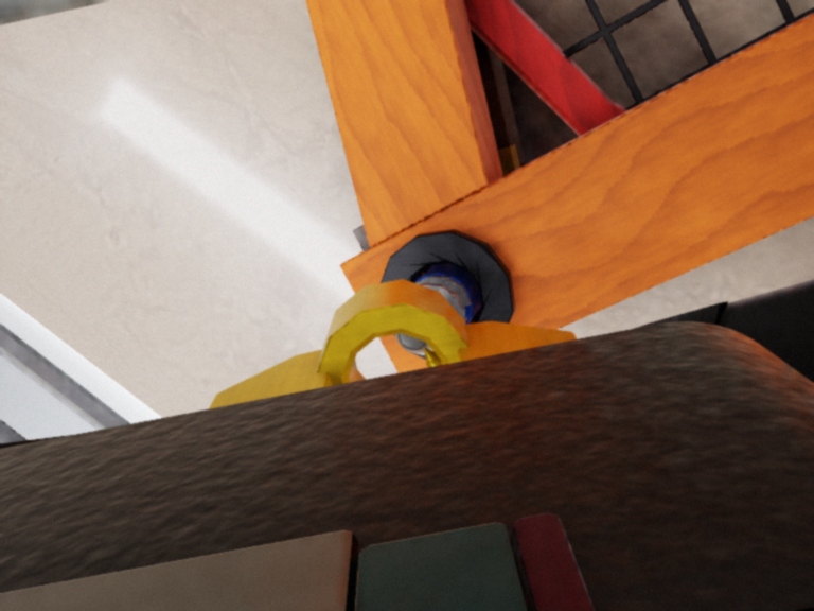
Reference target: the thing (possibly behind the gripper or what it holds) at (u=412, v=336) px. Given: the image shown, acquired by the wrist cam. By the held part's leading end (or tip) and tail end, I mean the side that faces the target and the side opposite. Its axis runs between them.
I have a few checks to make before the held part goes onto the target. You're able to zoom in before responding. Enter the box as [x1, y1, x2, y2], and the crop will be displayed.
[280, 190, 510, 420]
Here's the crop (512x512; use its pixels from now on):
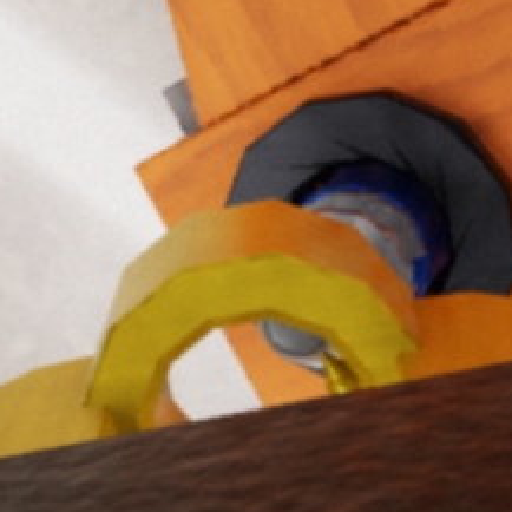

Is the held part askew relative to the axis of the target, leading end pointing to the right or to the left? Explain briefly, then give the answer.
Leading end at (260, 354)
10 mm back along its center line: (261, 404)
If it were straight, that would be at (218, 400)
The difference has a component of 40.9 px to the right
At about 14.87 px/mm, that's 40.9 / 14.87 = 2.8 mm
Its tail end leans asin(2.8 / 10) = 16° that way, so its leading end points to the left
Final answer: left

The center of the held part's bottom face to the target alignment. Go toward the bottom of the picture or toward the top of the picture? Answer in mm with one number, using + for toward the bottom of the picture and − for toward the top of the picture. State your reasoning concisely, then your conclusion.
Leading end at (260, 354), target at (295, 325)
Gap along the axis ≈ 8.7 mm
Pushed straight on, it lands at (293, 319)
Its miss has a component of 5.5 px toward the top of the picture
Scale that way ≈ 12.92 px/mm
Offset = 5.5 / 12.92 = 0.4 mm
Final answer: 0.4
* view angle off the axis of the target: 23 degrees
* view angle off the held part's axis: 19 degrees
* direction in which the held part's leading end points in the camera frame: [-0.01, -0.27, 0.96]
